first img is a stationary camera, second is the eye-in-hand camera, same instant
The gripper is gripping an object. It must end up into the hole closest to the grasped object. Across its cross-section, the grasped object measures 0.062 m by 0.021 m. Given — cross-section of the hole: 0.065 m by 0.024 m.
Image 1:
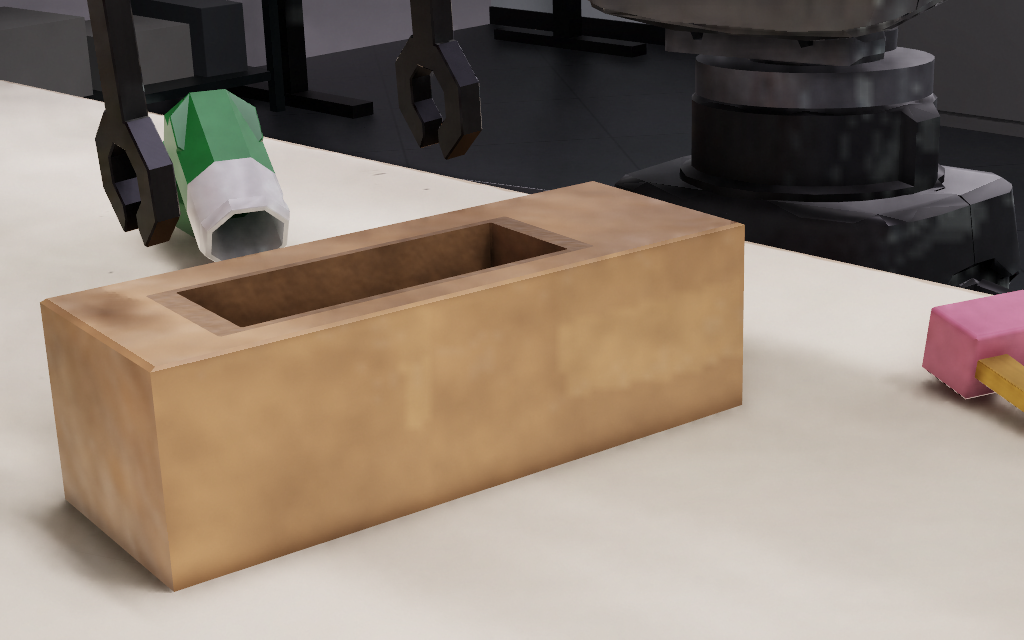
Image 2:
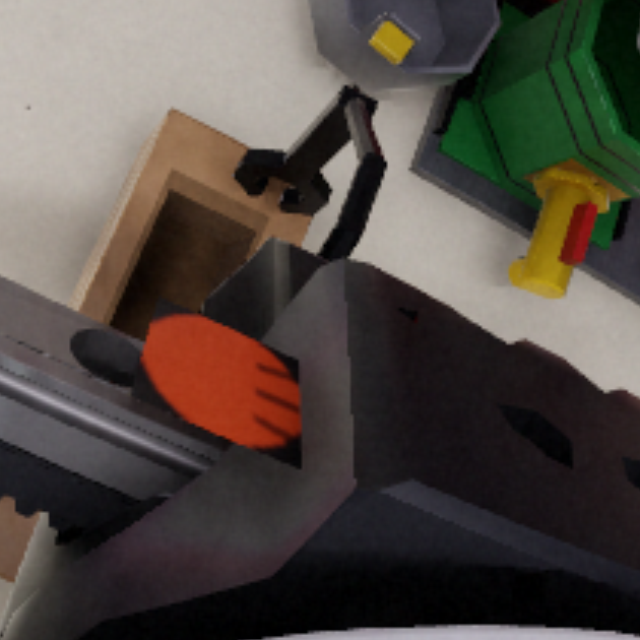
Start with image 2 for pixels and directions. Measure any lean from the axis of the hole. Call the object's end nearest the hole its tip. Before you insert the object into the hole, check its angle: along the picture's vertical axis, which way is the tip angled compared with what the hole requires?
Down

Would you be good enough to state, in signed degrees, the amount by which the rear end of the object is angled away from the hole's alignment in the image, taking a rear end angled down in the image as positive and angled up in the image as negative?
-7°

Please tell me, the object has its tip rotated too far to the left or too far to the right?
Too far to the right.

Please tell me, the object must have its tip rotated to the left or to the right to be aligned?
To the left.

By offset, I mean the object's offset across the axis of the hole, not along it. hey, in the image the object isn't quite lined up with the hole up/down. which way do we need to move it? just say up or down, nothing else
down

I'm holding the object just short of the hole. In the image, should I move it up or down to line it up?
down

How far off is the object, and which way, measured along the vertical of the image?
5.3 mm toward the top

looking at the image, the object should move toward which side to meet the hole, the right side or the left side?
the left side

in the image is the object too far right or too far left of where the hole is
too far right

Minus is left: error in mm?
11.1 mm
